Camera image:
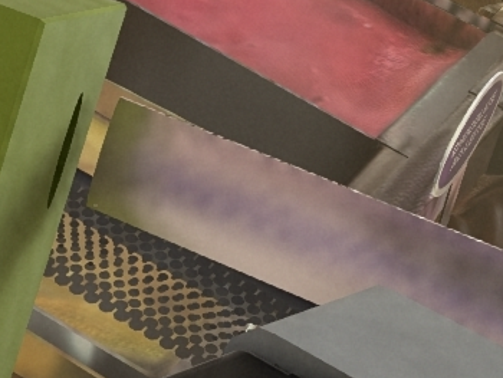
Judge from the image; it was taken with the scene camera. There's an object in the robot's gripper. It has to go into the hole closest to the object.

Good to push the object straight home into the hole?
No. Swing the object's tail end 5° away from the camera, pivoting on its leading end. Move the object 2 mm down in the image and 4 mm toward the camera. Then guide it straight in.
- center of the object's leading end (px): (104, 151)
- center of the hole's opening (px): (64, 151)
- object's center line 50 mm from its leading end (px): (444, 292)
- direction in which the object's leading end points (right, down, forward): [-0.91, -0.35, 0.22]
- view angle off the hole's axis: 75°
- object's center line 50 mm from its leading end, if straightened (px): (448, 282)
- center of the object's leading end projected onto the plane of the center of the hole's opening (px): (77, 141)
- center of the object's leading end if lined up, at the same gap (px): (92, 161)
